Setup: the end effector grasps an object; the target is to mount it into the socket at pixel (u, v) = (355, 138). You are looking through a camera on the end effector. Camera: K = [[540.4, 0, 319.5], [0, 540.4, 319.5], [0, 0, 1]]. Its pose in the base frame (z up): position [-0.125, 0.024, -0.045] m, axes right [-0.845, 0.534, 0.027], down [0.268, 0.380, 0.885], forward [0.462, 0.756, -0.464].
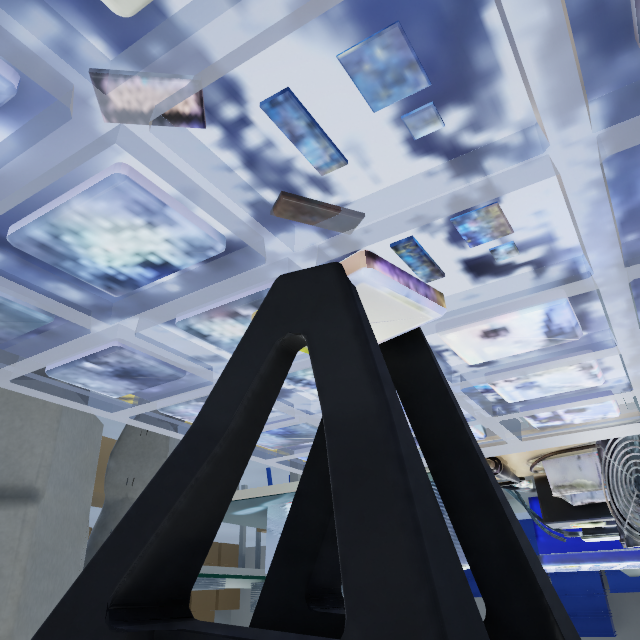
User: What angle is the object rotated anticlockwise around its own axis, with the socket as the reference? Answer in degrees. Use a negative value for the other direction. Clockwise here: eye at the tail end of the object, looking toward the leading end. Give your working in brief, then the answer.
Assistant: Across its leading end, its midline runs from [293, 329] to [409, 270]
Matched to the socket, that would run from [283, 325] to [417, 277]
So it's rolled about 12° anticlockwise
=> +12
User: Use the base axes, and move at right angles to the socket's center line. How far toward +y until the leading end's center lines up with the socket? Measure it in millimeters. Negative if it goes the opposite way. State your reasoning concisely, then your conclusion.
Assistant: Move to the right ≈ 3.3 mm, along [-0.89, 0.46, 0.00]
Move away from the viewer ≈ -41.9 mm, along [0.46, 0.89, 0.00]
y: 3.3 × 0.46 + -41.9 × 0.89 = -35.8 mm
=> -35.8
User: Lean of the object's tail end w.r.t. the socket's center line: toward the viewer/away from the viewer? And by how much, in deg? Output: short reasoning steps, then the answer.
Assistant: If it were straight, the object would be seen about 61° from end-on
It's seen about 61° from end-on
Its tail end leans 61 - 61 = 0°
=> 0°
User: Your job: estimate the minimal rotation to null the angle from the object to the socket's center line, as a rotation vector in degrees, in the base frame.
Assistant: [1, 2, 0]
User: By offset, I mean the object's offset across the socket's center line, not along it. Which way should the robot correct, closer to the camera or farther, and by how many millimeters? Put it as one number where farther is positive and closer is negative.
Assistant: -41.9 mm
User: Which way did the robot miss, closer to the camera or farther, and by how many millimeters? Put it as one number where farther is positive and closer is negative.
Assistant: +41.9 mm
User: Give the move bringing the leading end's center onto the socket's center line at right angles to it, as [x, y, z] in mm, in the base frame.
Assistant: [-22.1, -35.8, 0.0]
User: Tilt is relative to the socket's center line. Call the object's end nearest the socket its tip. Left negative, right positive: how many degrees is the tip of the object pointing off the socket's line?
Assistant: -2°
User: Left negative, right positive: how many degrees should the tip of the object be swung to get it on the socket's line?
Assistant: 2°
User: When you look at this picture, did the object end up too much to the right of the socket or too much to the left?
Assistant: left
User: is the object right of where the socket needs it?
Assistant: no
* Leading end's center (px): [346, 302]
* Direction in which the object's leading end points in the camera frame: [-0.06, -0.89, 0.46]
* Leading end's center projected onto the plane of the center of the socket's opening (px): [345, 289]
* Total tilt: 2°
